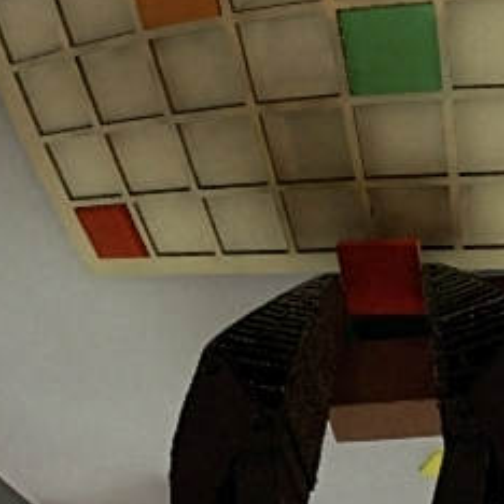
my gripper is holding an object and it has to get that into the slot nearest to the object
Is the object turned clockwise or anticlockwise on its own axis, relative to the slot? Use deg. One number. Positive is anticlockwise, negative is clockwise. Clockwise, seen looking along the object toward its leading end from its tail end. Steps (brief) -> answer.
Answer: Across its leading end, its midline runs from (350, 310) to (426, 310)
Matched to the slot, that would run from (349, 314) to (427, 306)
So it's rolled about 10° clockwise
So: -10
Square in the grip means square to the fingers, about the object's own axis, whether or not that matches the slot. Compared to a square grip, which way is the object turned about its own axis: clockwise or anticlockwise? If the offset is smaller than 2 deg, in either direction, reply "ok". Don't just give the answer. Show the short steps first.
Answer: Across its leading end, its midline runs from (350, 310) to (426, 310)
Square in the fingers, that would run from (349, 314) to (427, 306)
So it's rolled about 10° clockwise
So: Clockwise
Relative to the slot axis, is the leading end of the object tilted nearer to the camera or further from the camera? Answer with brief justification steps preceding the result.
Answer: If it were straight, the object would be seen about 45° from end-on
It's seen about 55° from end-on
Its tail end leans 55 - 45 = 10° further from the camera, so its leading end points nearer to the camera
So: Nearer
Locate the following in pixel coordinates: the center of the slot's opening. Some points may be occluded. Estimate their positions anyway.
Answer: (398, 327)
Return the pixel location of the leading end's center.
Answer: (387, 310)
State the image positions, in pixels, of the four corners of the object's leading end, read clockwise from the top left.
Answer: (351, 307), (427, 307), (425, 313), (349, 313)
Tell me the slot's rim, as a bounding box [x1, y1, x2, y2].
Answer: [351, 313, 446, 341]
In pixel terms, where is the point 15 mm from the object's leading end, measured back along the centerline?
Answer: (381, 271)
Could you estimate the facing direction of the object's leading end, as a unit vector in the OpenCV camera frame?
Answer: [0.14, 0.85, 0.51]
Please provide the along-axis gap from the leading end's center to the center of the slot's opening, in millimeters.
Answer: 7.8
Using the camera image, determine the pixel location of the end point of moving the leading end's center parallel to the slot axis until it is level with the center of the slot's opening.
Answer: (390, 326)
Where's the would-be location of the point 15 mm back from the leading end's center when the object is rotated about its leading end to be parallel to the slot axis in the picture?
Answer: (382, 276)
